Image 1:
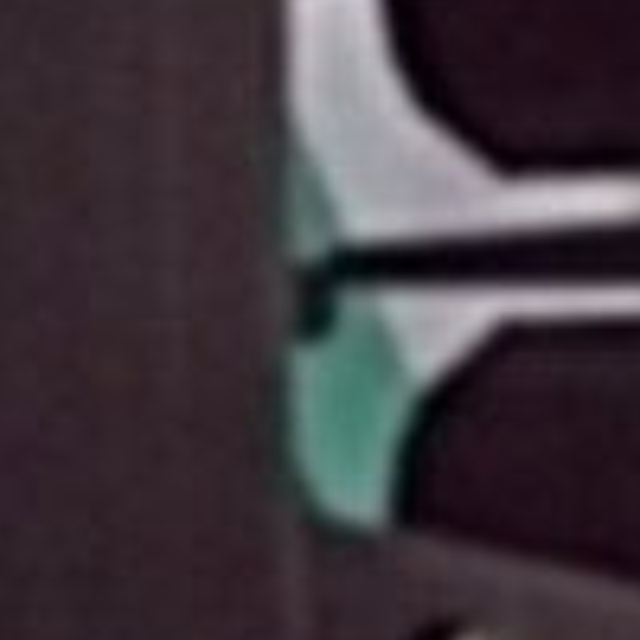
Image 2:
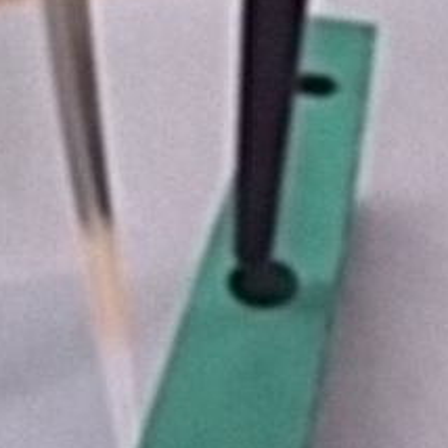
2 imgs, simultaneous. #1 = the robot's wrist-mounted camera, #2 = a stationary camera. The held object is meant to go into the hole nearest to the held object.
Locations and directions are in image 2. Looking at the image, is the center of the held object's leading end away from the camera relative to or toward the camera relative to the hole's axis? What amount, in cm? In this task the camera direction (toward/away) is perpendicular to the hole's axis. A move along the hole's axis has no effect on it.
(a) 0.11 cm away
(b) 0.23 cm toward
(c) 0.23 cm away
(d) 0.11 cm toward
b
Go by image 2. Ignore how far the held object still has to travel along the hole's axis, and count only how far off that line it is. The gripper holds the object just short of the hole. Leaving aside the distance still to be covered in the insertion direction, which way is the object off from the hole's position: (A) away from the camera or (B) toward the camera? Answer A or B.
B
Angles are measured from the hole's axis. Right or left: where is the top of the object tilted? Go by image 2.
right
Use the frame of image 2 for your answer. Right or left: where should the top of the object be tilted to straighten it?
left
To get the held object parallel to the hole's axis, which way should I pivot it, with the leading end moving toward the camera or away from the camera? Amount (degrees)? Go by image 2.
Away, 5.8 degrees
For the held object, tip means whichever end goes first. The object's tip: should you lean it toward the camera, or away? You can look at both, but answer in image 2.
away
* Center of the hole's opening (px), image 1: [306, 303]
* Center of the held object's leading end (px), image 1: [329, 266]
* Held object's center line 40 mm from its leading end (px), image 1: [584, 256]
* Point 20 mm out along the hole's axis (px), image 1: [418, 274]
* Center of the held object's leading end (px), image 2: [251, 265]
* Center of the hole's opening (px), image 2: [263, 282]
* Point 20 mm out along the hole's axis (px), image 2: [269, 134]
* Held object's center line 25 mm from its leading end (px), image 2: [271, 39]
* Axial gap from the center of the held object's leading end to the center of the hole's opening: 0.50 cm
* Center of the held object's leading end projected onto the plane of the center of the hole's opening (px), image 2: [250, 297]
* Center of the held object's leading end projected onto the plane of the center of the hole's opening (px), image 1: [302, 274]
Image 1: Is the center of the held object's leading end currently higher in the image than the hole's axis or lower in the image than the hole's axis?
Higher
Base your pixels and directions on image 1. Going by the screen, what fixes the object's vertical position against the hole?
Bring it lower
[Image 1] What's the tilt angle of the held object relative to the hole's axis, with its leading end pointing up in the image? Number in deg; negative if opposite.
6.4
